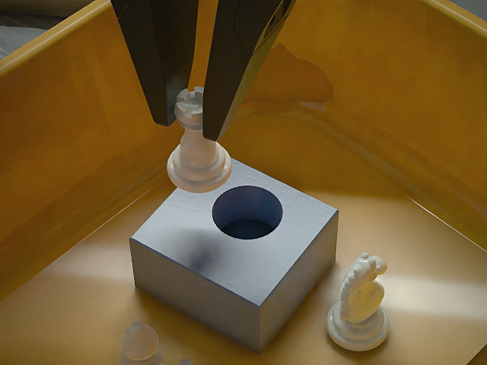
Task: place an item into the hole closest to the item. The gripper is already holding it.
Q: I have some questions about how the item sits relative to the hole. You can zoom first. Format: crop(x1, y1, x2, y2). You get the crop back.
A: crop(60, 0, 360, 300)
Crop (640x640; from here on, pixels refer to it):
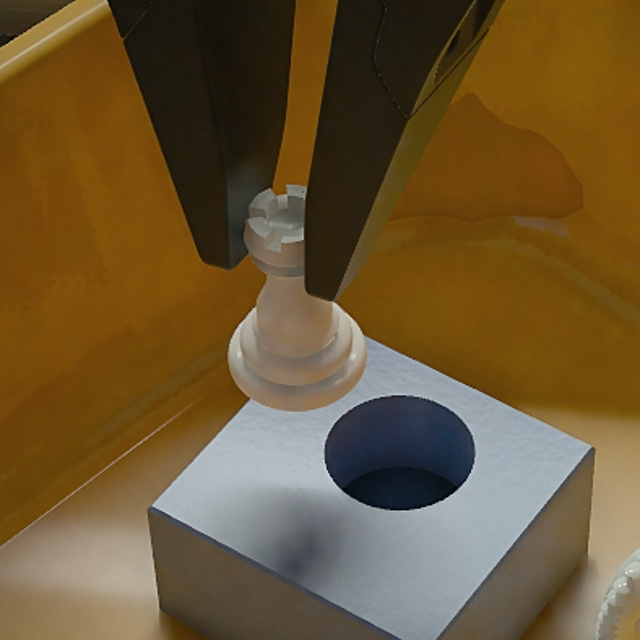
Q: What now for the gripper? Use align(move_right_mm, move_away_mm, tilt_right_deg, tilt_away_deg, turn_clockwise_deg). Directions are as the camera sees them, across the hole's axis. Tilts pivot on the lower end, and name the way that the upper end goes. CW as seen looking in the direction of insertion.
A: align(13.4, -0.2, 0, 0, 0)
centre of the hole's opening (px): (399,451)
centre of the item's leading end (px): (298,363)
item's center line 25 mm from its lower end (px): (289,231)
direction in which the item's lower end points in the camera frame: [0.02, 0.66, 0.75]
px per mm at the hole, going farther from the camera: 5.5
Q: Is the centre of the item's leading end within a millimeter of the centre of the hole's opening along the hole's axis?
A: no
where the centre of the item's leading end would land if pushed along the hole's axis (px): (303,453)
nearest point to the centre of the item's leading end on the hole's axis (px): (398,361)
